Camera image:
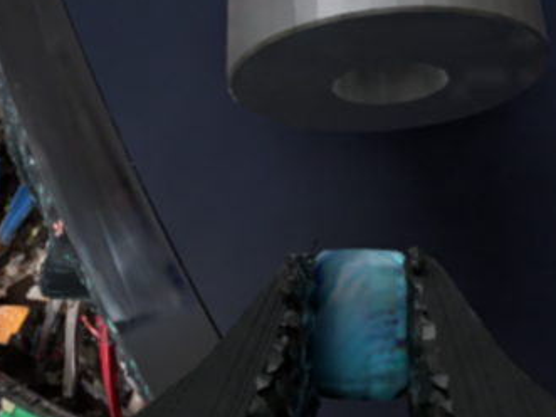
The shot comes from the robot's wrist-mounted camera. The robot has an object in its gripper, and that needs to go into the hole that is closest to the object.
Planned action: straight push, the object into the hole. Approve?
No. Tilt the object's back end 5 degrees right, pivoting on its leading end. Shift the object 7.0 mm right and 7.9 mm to the far side. Then slide it straight in.
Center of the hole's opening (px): (390, 84)
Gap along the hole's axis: 30.0 mm
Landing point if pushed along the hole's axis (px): (348, 71)
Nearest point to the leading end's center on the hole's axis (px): (406, 254)
